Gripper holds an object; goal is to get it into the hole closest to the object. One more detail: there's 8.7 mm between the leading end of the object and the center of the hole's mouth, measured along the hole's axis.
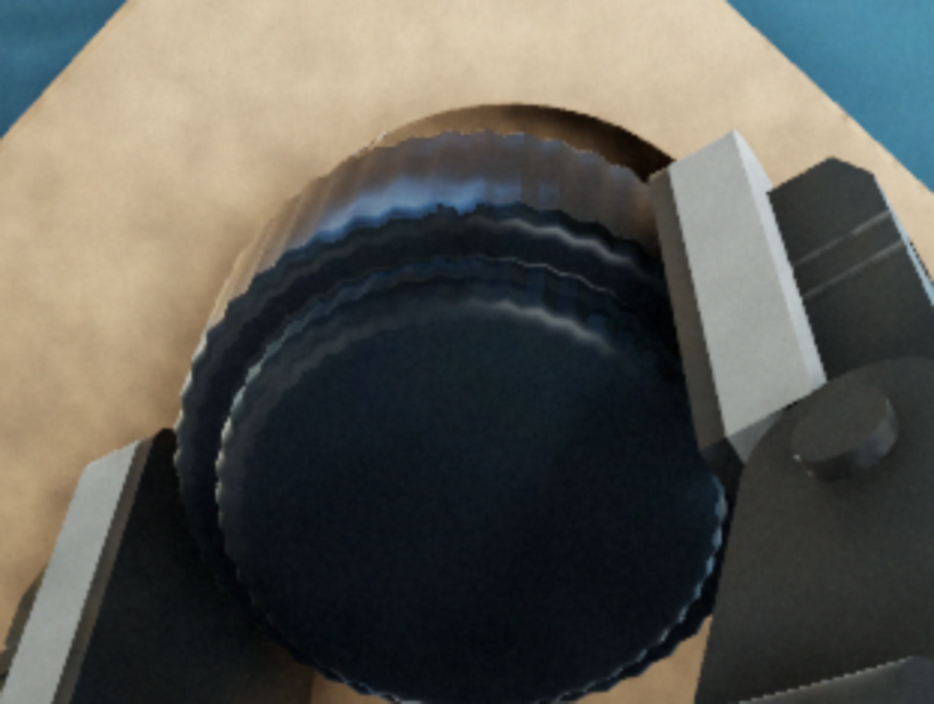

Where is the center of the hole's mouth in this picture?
[508, 367]

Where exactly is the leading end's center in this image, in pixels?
[481, 382]

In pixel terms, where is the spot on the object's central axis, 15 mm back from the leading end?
[470, 483]

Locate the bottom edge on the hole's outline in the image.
[506, 620]

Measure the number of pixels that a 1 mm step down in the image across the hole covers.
12.2

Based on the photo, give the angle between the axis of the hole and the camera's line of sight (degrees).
10

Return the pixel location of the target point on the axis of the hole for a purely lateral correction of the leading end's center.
[505, 386]

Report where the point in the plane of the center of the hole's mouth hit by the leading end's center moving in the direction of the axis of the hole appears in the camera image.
[486, 363]

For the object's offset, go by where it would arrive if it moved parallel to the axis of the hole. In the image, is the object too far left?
Yes

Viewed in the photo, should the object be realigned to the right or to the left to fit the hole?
Right

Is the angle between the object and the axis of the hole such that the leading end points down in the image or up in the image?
up

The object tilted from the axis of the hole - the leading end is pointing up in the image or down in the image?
up

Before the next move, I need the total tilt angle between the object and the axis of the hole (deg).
18
